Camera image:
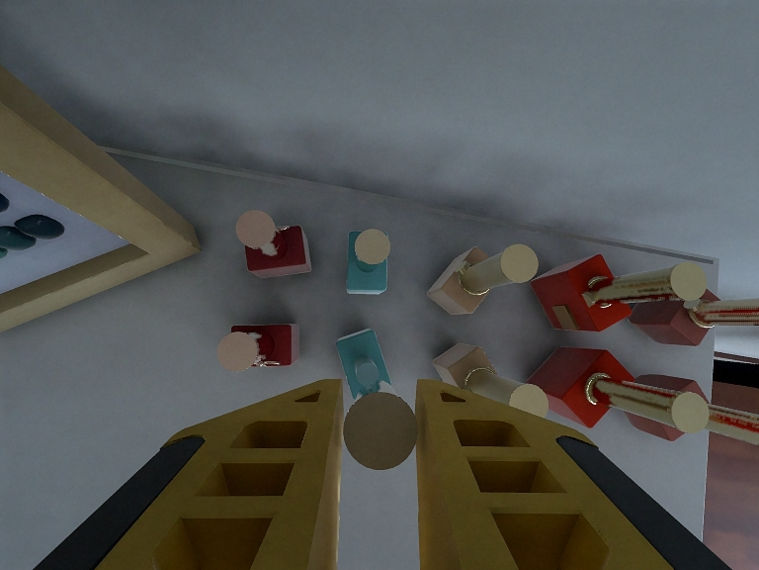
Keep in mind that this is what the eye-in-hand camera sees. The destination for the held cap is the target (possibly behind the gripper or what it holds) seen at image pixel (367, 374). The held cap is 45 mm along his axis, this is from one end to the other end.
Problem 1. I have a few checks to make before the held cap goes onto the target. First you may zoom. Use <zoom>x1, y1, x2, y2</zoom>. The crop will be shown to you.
<zoom>340, 360, 440, 460</zoom>
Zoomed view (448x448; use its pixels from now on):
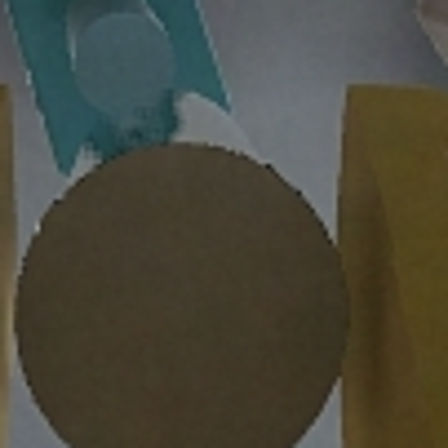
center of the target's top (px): (124, 63)
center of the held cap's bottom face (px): (166, 180)
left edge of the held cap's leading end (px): (75, 181)
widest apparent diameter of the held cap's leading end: 187 px
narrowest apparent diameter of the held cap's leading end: 179 px
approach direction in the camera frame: [-0.08, 0.10, 0.99]
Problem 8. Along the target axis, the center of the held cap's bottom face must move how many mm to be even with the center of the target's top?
Hard to tell when looking along the axis: roughly 24 to 41 mm. A side view would help.
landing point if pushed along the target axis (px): (135, 100)
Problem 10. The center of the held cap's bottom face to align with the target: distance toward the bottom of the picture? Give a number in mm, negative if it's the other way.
-3.3
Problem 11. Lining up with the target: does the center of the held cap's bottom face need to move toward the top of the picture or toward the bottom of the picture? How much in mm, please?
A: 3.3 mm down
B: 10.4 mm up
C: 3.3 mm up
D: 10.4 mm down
C
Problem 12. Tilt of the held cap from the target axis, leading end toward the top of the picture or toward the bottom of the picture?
down
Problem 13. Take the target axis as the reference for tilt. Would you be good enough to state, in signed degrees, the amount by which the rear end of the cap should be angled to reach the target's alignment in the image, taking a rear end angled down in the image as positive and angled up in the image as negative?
+4°
